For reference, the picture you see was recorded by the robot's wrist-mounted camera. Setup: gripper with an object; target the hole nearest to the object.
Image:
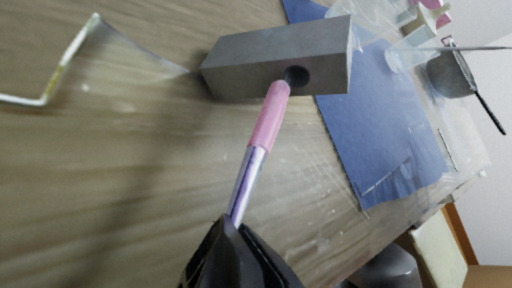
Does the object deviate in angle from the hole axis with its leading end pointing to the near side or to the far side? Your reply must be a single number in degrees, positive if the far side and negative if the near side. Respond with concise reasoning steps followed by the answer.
Leading end at (281, 84)
50 mm back along its center line: (252, 163)
If it were straight, that would be at (255, 163)
The difference has a component of 1.5 px to the far side
At about 1.27 px/mm, that's 1.5 / 1.27 = 1.2 mm
Its tail end leans asin(1.2 / 50) = 1° that way, so its leading end points to the near side
Answer: -1

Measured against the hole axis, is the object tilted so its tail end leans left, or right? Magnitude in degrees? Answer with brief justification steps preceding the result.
Leading end at (281, 84)
50 mm back along its center line: (252, 163)
If it were straight, that would be at (255, 163)
The difference has a component of 2.5 px left
At about 2.46 px/mm, that's 2.5 / 2.46 = 1.0 mm
Its tail end leans asin(1.0 / 50) = 1° that way, so its leading end points right
Answer: left, 1°

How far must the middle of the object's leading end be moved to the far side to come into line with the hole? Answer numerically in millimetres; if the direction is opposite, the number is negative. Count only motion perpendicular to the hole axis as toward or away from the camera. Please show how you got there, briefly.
Leading end at (281, 84), hole at (296, 76)
Gap along the axis ≈ 5.4 mm
Pushed straight in, it lands at (284, 77)
Its miss has a component of 4.2 px to the far side
Scale that way ≈ 1.55 px/mm
Offset = 4.2 / 1.55 = 2.7 mm
Answer: -2.7
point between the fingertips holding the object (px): (232, 223)
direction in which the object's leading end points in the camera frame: [0.29, -0.78, 0.55]
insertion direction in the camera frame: [0.27, -0.77, 0.57]
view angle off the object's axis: 42°
